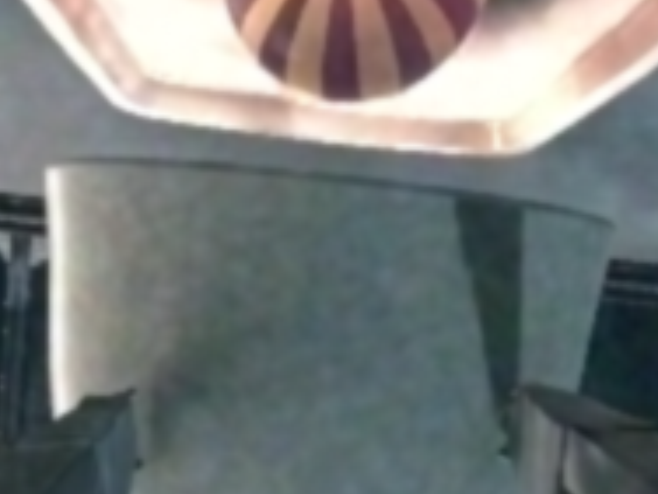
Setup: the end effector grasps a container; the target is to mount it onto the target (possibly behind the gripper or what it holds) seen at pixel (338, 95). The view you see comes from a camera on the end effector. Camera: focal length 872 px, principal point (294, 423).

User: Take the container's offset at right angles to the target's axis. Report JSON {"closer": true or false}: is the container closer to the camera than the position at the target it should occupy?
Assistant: {"closer": false}
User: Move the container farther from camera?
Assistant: No
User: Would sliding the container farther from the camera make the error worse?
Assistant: Yes
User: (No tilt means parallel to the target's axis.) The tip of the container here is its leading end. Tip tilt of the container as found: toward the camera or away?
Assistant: As found, the tip is tilted 4° toward the camera.
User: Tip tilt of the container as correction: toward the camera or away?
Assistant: As correction, the tip should be tilted 4° away from the camera.
